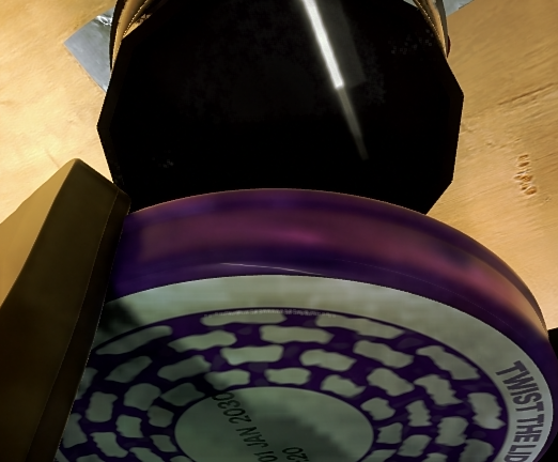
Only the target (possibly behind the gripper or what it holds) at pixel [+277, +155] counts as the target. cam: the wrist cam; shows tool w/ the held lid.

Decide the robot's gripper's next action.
Swing the held lid's back end 6 deg to the near side, pivoting on its leading end. Shift the held lid 0.9 mm right and 14.3 mm to the near side. Then guide it straight on.
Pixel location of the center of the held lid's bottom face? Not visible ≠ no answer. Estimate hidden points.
(273, 385)
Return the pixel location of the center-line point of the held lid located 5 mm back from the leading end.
(273, 420)
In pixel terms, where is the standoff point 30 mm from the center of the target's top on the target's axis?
(279, 274)
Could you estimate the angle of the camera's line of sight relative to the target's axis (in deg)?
29 deg
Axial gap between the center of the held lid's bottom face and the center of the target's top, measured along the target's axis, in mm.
35.7 mm
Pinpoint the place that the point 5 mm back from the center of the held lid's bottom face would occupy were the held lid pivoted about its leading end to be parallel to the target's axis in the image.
(273, 418)
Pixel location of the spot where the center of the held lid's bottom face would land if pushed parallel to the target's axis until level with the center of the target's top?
(272, 224)
